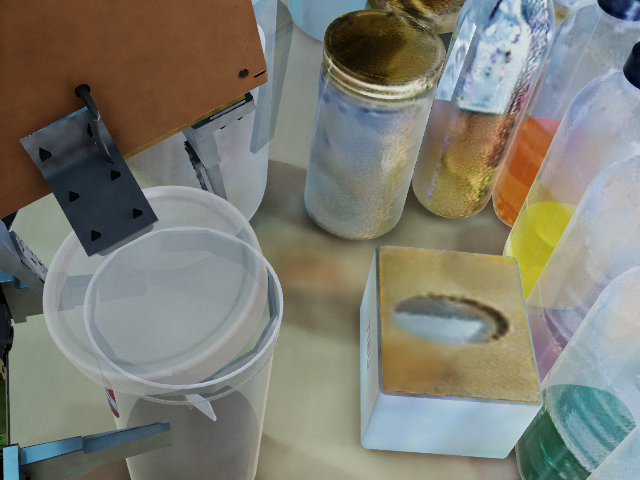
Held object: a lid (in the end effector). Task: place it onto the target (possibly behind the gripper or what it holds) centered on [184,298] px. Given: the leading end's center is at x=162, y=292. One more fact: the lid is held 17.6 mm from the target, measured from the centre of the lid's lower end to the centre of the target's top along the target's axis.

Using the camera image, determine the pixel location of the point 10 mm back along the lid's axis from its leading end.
x=155, y=282

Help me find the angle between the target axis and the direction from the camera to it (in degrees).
35.6°

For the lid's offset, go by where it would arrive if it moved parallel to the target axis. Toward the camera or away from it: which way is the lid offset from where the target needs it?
Toward

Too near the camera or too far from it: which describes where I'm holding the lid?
Too near the camera.

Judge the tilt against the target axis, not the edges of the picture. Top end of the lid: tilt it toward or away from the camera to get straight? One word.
away

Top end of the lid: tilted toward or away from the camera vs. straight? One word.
toward

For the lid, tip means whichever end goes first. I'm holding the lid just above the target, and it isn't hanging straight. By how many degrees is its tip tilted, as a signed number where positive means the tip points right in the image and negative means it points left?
13.4°

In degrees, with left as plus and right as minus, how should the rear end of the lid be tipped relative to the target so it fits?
-13.4°
